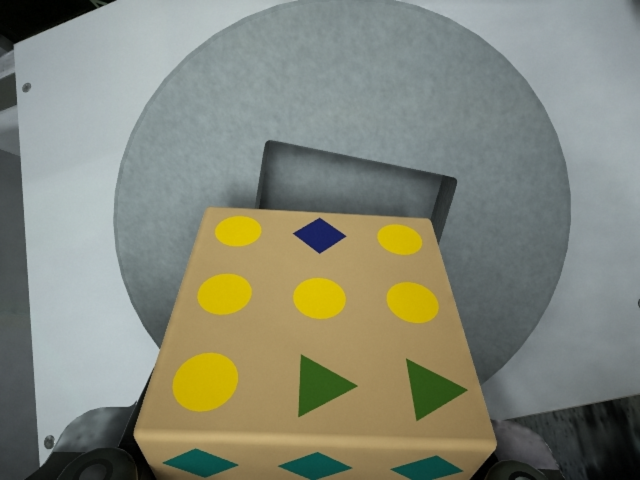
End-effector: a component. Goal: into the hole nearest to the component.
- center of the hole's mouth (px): (342, 250)
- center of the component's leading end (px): (313, 284)
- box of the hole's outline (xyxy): [237, 138, 458, 345]
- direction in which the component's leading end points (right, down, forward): [0.00, -0.68, 0.74]
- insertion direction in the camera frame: [-0.01, -0.31, 0.95]
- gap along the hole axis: 14 mm
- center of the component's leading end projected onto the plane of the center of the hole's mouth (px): (313, 267)
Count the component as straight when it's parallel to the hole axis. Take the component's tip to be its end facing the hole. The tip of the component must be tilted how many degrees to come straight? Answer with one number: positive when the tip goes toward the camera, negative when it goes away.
-24°
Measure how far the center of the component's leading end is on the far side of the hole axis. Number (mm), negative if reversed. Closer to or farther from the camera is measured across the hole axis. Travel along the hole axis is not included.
5
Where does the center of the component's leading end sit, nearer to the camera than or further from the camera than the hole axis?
further
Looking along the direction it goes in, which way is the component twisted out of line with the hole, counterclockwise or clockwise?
It's twisted 8° counterclockwise out of line.
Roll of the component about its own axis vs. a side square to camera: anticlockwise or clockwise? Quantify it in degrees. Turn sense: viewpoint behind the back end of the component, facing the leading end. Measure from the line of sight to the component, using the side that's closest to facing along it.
3° clockwise
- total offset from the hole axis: 11 mm
